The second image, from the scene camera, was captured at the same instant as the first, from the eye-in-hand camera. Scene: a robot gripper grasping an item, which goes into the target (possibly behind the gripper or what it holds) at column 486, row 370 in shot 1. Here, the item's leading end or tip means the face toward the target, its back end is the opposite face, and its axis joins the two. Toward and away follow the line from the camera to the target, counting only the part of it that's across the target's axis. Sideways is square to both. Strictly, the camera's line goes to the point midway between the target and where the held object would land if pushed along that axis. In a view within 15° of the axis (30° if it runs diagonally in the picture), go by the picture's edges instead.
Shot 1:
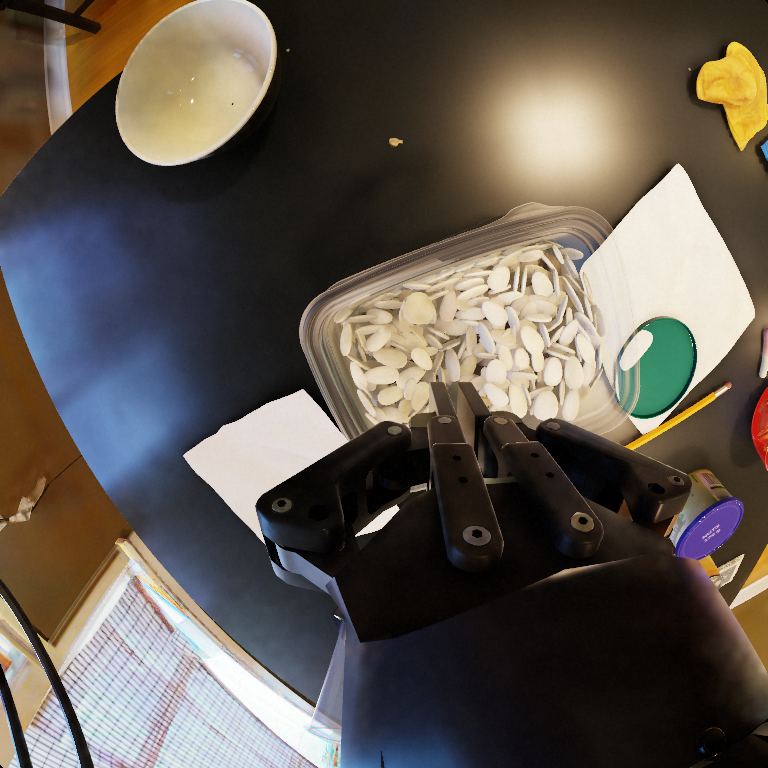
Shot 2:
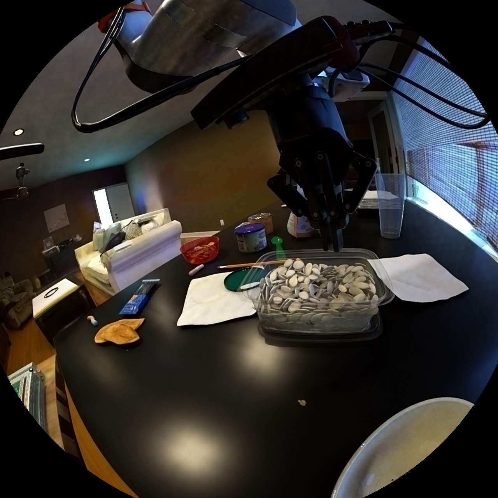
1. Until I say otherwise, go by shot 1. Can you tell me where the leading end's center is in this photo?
(453,400)
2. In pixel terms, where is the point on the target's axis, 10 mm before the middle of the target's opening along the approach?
(489,377)
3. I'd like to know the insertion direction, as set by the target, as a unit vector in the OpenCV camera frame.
[0.09, -0.42, 0.90]
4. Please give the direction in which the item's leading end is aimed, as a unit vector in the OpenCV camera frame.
[-0.09, -0.35, 0.93]
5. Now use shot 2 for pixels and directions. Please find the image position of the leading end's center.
(332,247)
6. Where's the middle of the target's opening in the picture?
(316,269)
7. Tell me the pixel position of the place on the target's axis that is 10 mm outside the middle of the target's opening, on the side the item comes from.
(316,262)
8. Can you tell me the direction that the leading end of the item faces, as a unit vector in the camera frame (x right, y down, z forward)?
[0.36, 0.90, 0.26]
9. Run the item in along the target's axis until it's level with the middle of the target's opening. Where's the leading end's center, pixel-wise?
(332,271)
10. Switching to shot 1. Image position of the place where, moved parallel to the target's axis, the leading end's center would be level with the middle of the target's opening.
(448,373)
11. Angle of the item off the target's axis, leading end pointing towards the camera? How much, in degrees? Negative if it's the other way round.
-1
